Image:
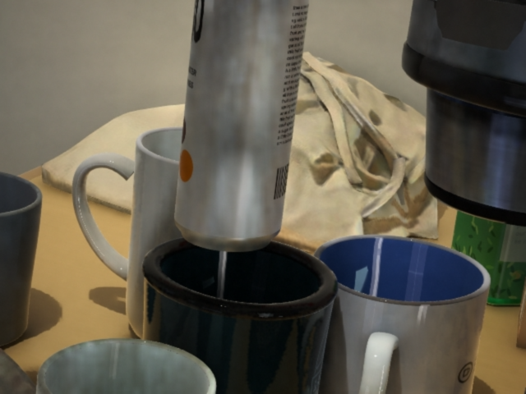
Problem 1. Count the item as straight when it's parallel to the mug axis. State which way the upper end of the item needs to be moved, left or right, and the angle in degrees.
Right, 2 degrees

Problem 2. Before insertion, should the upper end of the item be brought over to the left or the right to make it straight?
right

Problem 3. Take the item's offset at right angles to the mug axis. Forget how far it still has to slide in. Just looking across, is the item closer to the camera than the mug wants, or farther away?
closer

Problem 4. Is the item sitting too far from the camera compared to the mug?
No

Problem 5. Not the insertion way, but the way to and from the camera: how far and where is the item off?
12 mm too close to the camera

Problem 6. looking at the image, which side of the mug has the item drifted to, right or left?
left
